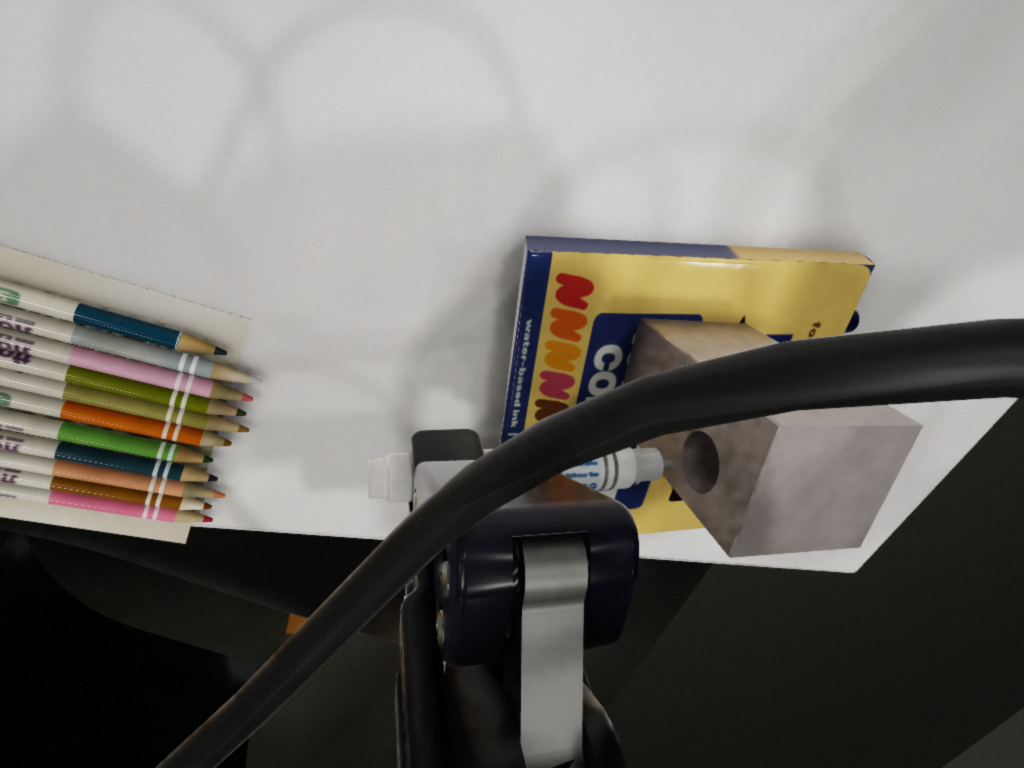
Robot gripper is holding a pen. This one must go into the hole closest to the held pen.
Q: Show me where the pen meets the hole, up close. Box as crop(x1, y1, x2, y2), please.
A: crop(510, 410, 730, 630)
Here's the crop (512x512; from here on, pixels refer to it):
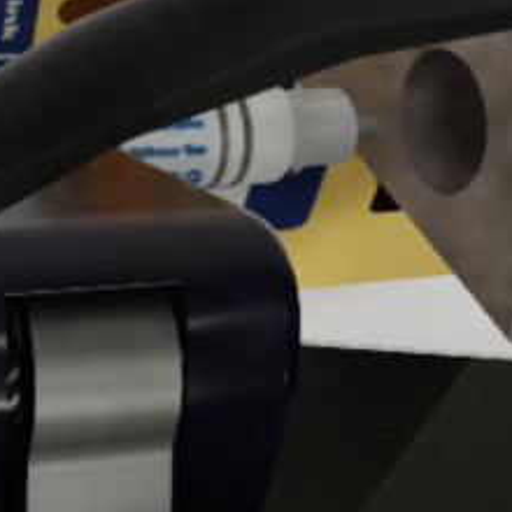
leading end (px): (382, 123)
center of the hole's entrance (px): (440, 121)
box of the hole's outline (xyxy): [399, 48, 487, 194]
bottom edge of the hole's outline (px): (446, 195)
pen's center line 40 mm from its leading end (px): (144, 136)
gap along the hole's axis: 1.6 mm
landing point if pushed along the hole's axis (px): (391, 123)

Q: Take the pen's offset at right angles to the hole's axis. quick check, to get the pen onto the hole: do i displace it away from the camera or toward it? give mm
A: toward the camera, 13.1 mm

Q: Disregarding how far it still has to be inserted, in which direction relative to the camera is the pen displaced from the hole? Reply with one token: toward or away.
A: away

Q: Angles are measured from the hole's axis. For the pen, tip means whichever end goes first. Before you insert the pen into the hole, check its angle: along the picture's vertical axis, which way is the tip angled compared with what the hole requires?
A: Up

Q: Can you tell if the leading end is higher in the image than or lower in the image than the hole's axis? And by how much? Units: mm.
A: lower, 0.2 mm
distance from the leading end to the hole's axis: 13.1 mm
